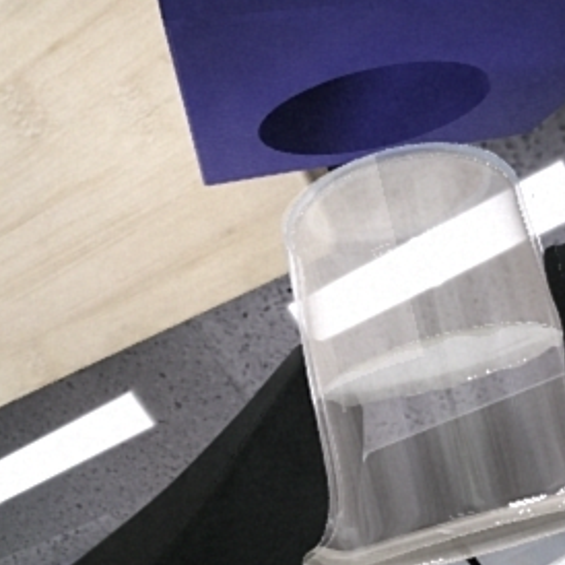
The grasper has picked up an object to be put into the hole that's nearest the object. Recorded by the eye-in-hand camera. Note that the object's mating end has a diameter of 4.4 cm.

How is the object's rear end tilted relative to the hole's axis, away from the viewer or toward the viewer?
Toward
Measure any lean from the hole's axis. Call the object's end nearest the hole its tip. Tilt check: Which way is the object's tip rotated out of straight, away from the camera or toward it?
The tip is rotated 13.8° away from the camera.
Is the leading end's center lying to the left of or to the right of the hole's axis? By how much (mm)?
Right, 0.3 mm
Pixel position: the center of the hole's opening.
[377, 114]
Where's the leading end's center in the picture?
[398, 195]
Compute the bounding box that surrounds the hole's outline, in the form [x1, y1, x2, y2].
[258, 60, 490, 155]
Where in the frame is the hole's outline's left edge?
[262, 142]
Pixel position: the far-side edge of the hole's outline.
[384, 146]
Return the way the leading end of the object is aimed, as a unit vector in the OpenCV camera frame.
[-0.24, -0.91, 0.33]
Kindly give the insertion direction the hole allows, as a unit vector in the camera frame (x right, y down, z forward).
[-0.24, -0.97, 0.09]
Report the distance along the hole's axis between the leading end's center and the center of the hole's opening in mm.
17.1 mm
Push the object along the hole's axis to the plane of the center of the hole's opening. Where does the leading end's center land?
[377, 108]
